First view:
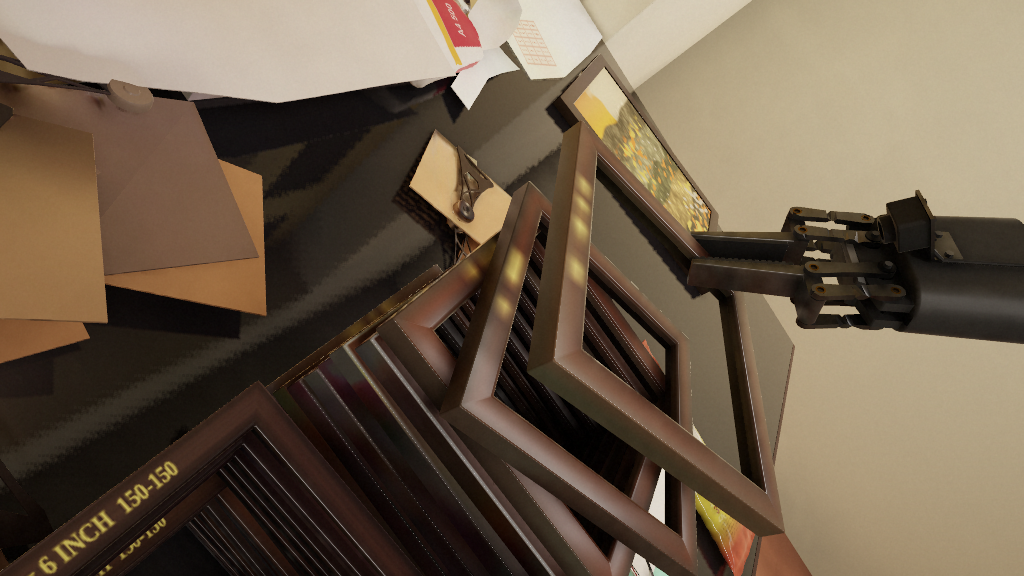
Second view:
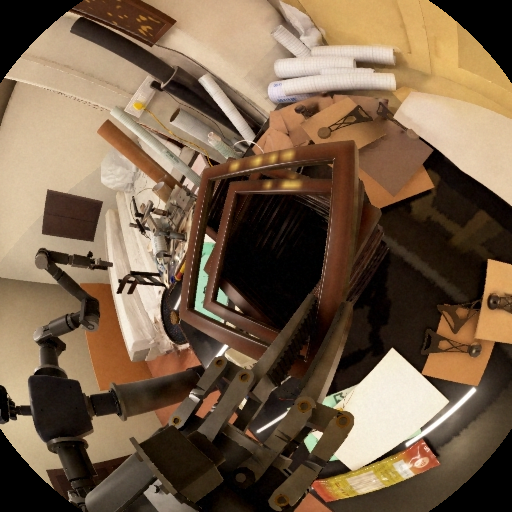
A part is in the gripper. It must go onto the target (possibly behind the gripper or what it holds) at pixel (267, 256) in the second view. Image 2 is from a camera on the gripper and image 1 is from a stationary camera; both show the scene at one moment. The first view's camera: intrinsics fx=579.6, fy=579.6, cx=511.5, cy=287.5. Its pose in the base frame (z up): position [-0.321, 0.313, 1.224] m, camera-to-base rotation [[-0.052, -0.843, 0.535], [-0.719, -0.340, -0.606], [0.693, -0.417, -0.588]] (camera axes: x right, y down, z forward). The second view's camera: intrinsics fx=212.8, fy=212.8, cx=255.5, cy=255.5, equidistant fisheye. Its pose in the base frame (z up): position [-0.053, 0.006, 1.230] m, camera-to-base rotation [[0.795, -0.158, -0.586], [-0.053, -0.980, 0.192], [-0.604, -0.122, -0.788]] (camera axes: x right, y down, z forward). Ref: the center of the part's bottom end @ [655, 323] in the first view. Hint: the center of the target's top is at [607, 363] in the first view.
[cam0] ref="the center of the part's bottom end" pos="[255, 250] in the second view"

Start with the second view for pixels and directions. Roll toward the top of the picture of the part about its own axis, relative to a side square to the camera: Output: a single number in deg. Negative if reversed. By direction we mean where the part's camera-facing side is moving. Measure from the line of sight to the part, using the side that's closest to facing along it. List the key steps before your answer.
Across its leading end, its midline runs from [240, 344] to [269, 160]
Square to the camera, that would run from [235, 341] to [275, 159]
So it's rolled about 5° toward the top of the picture
Answer: 5
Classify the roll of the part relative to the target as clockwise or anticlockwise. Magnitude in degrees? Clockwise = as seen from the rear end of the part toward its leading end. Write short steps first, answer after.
Across its leading end, its midline runs from [240, 344] to [269, 160]
Matched to the target, that would run from [235, 341] to [275, 159]
So it's rolled about 4° anticlockwise
Answer: 4° anticlockwise
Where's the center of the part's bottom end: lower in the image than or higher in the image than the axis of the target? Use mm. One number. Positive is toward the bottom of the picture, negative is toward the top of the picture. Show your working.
Leading end at [255, 250], target at [267, 256]
Gap along the axis ≈ 36.1 mm
Pushed straight on, it lands at [276, 255]
Its miss has a component of 3.0 px toward the top of the picture
Scale that way ≈ 0.94 px/mm
Offset = 3.0 / 0.94 = 3.2 mm
Answer: -3.2
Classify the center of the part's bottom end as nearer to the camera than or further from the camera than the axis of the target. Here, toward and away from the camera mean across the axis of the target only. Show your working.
The second view: leading end at [255, 250], target at [267, 256]
The first view: leading end at [655, 323], target at [607, 363]
Let g be the gap along the axis, d the offset away from the second view's camera, and s the offset downward in the second view
s ≈ -3.1 mm
In the second view it looks 11.8 mm out along the axis: 0.57 g + 0.82 d + 0.01 s = 11.8
In the first view it looks 33.9 mm out along the axis: 0.86 g - 0.39 d + 0.34 s = 33.9
Solving: g = 35.9 mm, d = -10.5 mm
Answer: Nearer
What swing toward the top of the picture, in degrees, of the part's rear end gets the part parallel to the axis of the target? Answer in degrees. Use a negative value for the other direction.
0
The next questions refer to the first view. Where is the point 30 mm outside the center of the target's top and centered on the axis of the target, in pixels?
[649, 345]
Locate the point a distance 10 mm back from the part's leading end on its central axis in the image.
[670, 317]
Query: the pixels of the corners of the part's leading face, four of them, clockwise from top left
[562, 132], [725, 297], [760, 538], [525, 372]
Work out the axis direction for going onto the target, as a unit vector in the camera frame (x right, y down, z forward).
[-0.69, 0.42, 0.59]
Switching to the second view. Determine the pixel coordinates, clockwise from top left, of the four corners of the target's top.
[230, 181], [362, 179], [320, 367], [202, 307]
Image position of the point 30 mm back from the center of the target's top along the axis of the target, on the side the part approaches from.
[249, 252]
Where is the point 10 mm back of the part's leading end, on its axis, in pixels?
[248, 248]
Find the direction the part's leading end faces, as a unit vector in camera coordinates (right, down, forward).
[0.61, 0.11, 0.79]
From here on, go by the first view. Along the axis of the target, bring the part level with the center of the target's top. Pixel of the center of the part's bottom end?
[605, 346]
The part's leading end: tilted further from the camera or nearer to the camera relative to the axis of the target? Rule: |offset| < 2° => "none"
none
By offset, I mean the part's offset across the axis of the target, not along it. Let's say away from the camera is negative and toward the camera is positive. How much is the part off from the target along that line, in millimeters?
-6.1 mm
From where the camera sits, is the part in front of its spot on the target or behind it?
behind
